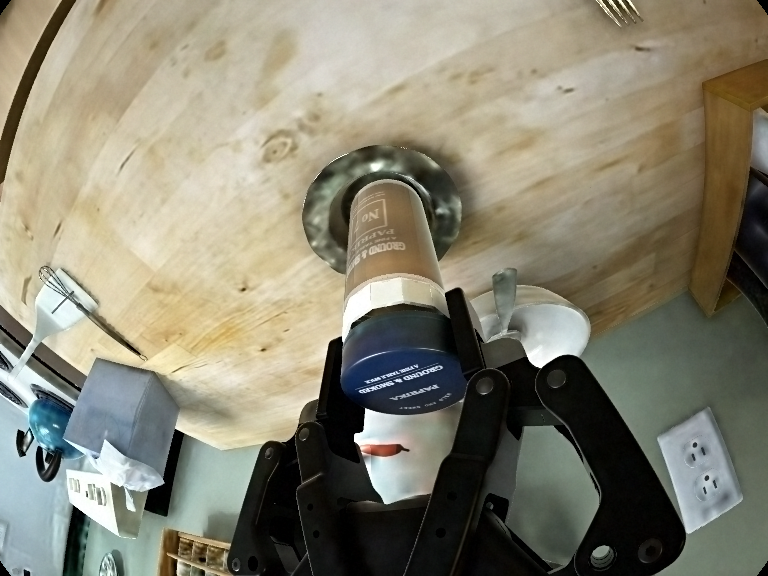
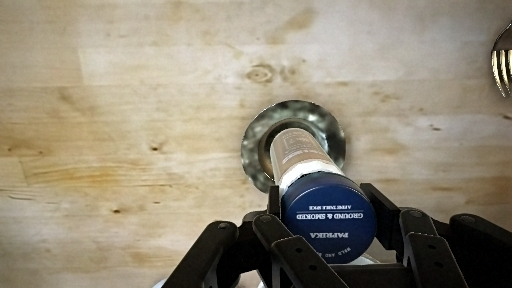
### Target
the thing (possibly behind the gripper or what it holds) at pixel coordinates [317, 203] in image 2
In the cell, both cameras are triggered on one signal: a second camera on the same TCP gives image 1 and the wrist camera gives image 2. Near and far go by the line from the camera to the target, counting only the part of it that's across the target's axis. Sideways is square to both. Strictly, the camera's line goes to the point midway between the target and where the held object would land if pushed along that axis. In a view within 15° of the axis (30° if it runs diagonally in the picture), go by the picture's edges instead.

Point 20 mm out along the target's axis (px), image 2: (326,222)
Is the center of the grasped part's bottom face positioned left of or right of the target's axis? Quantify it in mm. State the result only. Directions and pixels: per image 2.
0.2 mm right
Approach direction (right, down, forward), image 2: [-0.02, -0.29, 0.96]
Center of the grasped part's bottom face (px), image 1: (407,353)
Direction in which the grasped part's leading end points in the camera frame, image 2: [0.04, -0.26, 0.97]
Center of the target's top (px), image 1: (398,339)
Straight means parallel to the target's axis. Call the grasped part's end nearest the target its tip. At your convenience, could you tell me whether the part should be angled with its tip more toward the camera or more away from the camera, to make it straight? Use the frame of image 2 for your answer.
Toward
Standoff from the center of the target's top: 5.9 mm
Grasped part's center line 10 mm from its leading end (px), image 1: (408,374)
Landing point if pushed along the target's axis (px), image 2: (320,207)
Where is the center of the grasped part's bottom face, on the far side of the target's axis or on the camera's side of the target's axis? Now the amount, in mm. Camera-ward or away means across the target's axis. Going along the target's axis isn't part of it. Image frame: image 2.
3.5 mm to the far side
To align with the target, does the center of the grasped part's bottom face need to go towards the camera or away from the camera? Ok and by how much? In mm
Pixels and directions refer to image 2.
3.5 mm towards
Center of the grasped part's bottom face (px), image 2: (322,213)
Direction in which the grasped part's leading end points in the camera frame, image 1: [0.02, -0.69, 0.73]
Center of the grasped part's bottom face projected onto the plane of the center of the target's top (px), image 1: (406,342)
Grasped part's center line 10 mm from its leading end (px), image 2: (326,222)
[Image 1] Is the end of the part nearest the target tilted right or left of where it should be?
right
